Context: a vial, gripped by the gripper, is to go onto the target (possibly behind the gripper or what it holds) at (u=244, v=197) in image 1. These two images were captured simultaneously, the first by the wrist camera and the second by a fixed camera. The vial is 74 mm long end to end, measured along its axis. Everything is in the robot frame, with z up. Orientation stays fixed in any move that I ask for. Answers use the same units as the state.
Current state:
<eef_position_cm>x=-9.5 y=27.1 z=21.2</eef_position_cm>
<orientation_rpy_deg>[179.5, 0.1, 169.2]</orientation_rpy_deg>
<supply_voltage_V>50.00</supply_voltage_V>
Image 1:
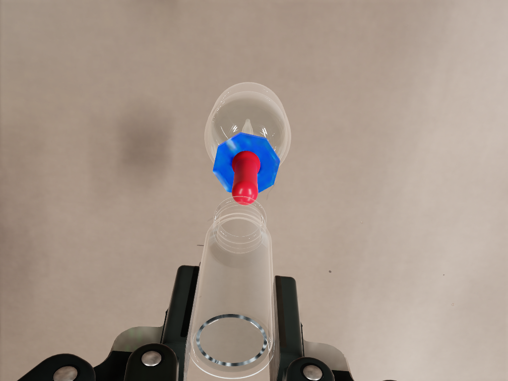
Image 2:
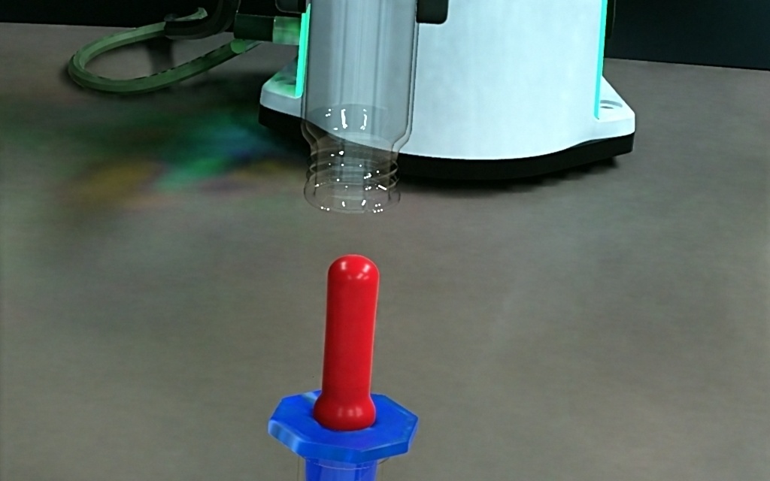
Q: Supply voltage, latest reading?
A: 50.00 V
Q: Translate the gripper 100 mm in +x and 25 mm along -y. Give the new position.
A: x=0.5 y=24.6 z=21.2
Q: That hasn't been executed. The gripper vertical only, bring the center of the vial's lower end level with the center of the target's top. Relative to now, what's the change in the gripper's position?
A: x=0.0 y=0.0 z=-1.6
